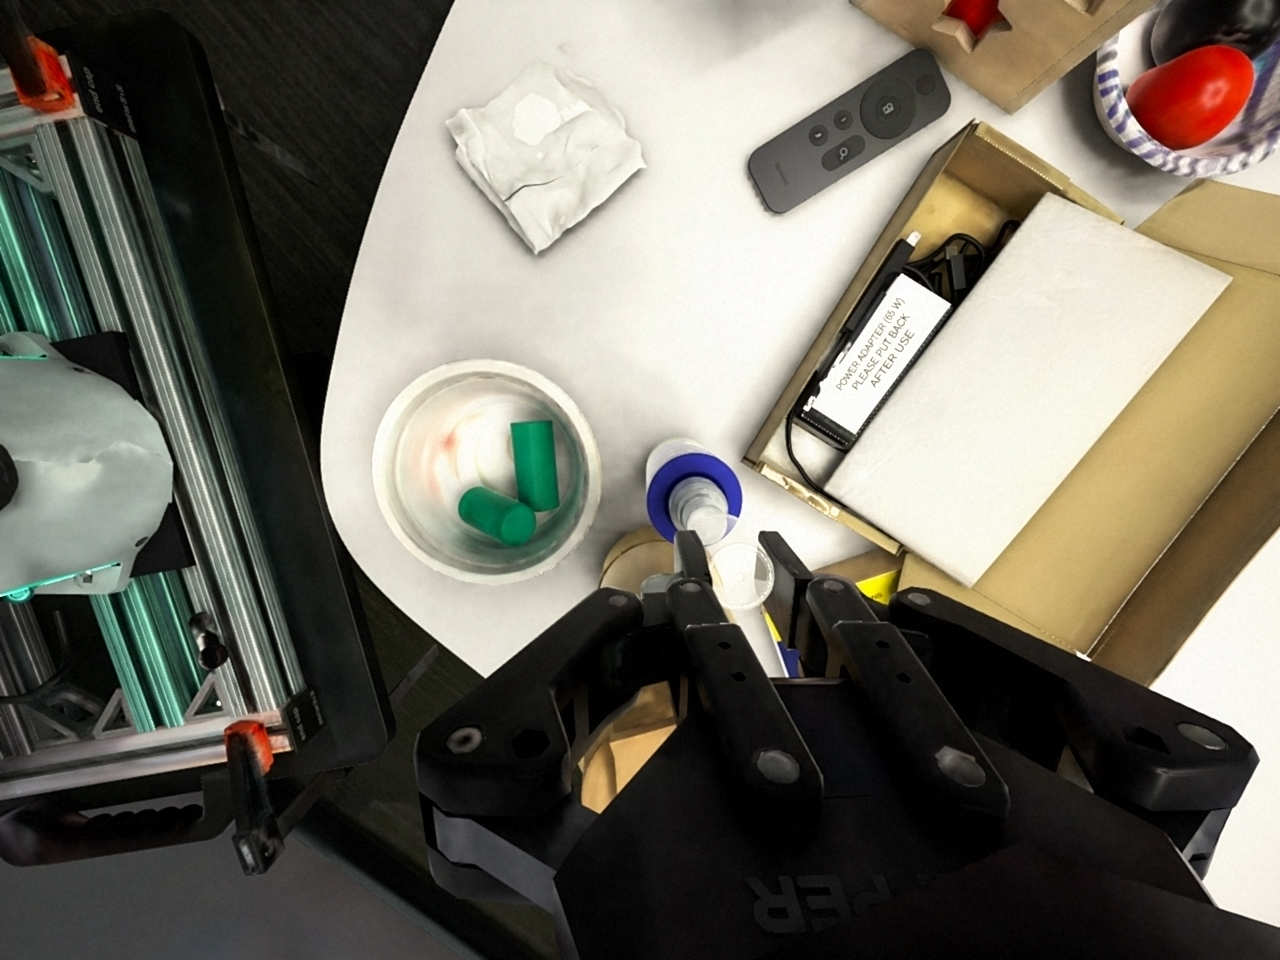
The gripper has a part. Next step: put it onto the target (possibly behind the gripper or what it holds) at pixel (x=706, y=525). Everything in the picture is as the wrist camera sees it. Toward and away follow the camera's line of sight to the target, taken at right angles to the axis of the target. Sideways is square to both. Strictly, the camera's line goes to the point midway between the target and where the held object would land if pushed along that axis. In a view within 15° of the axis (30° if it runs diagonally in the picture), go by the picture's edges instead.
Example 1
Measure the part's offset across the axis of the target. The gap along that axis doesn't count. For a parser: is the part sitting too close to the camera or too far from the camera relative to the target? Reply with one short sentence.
It is too far from the camera.
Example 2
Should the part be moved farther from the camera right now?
No
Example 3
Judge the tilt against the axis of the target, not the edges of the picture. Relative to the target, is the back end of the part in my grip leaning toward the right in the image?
Yes
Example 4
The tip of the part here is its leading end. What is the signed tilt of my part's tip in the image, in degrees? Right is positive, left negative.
-3°
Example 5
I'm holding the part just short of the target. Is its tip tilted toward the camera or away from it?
Away from the camera.
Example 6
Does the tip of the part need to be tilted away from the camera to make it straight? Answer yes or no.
no
